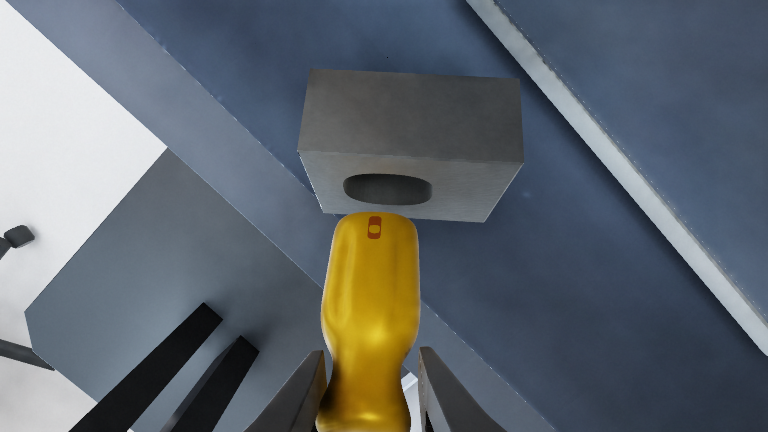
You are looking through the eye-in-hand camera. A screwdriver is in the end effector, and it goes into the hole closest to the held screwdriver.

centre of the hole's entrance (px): (388, 190)
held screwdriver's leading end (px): (376, 230)
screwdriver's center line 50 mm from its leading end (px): (365, 383)
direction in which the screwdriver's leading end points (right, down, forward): [0.04, -0.73, 0.68]
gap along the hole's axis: 10.2 mm
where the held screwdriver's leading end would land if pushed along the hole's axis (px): (379, 201)
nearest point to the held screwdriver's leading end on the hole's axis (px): (385, 221)
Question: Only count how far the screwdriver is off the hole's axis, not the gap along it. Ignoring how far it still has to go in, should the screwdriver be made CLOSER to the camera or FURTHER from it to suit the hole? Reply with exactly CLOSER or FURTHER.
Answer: CLOSER
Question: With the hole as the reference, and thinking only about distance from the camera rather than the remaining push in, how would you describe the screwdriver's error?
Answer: Further from the camera than the target
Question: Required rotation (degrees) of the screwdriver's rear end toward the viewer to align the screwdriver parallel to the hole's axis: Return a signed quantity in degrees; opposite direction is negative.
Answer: -23
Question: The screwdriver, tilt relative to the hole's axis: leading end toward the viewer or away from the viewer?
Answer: away
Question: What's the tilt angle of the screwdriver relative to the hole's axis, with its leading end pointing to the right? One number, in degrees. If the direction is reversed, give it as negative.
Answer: 0
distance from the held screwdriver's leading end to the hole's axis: 9.7 mm
